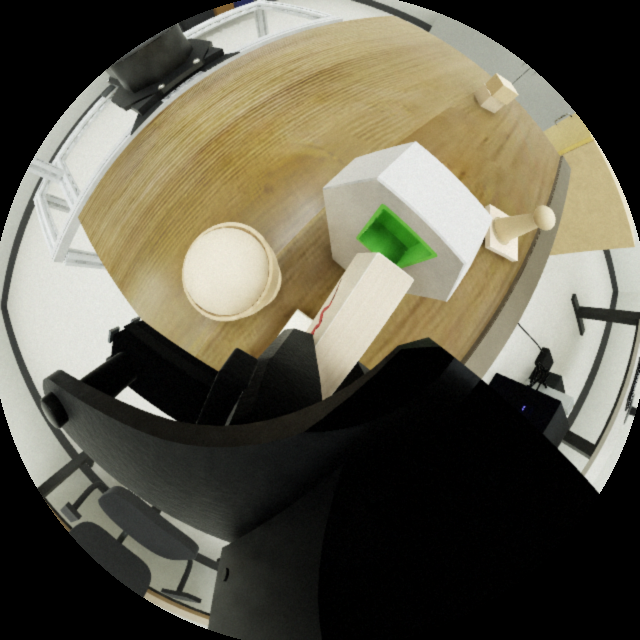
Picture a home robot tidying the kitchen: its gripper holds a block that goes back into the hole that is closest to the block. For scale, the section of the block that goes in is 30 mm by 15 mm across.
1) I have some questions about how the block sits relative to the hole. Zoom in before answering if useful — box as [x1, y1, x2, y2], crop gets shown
[240, 170, 490, 420]
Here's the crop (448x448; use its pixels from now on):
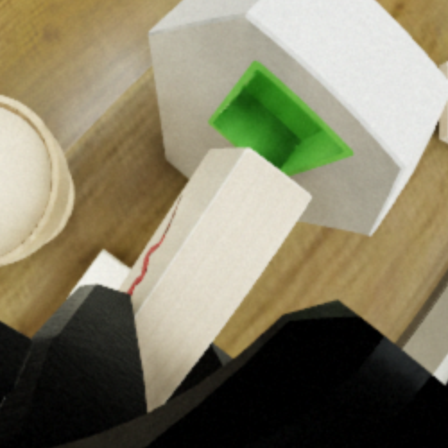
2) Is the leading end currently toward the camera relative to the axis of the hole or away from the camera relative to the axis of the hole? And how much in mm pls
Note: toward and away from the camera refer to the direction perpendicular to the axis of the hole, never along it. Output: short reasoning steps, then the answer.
Leading end at (255, 167), hole at (267, 133)
Gap along the axis ≈ 5.7 mm
Pushed straight in, it lands at (271, 148)
Its miss has a component of 8.5 px away from the camera
Scale that way ≈ 1.88 px/mm
Offset = 8.5 / 1.88 = 4.5 mm
Answer: Away, 4.5 mm
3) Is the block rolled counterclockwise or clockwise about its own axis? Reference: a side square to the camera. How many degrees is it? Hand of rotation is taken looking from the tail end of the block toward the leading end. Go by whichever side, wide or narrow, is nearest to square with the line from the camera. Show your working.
Across its leading end, its midline runs from (225, 146) to (282, 188)
Square to the camera, that would run from (224, 147) to (285, 188)
So it's rolled about 16° clockwise
Answer: Clockwise, 16 deg
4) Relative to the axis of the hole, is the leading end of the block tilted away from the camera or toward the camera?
Toward
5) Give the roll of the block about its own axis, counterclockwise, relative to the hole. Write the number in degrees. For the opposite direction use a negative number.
-7
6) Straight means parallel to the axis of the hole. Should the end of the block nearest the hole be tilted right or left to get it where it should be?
right
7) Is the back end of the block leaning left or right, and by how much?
Right, 6°
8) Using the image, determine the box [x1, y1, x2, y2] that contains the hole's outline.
[212, 68, 345, 177]
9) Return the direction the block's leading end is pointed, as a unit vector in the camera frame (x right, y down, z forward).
[0.54, -0.82, -0.21]
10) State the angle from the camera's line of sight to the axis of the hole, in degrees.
66 deg
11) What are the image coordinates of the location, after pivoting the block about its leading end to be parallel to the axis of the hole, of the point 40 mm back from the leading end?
(128, 319)
